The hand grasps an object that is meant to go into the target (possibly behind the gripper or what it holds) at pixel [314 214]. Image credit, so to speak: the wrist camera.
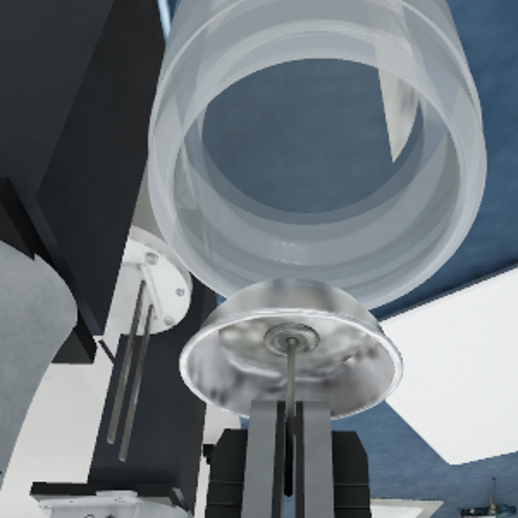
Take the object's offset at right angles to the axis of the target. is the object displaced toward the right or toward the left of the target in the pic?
toward the left
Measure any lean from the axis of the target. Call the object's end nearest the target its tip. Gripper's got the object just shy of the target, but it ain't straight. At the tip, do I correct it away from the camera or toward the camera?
Away
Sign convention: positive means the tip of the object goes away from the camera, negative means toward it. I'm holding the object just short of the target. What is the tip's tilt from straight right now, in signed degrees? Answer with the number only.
-4
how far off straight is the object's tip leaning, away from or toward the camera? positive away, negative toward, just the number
-4°
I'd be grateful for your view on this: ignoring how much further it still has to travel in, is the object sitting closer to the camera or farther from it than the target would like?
farther
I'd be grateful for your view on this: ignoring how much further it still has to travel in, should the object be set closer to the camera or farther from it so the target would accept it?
closer
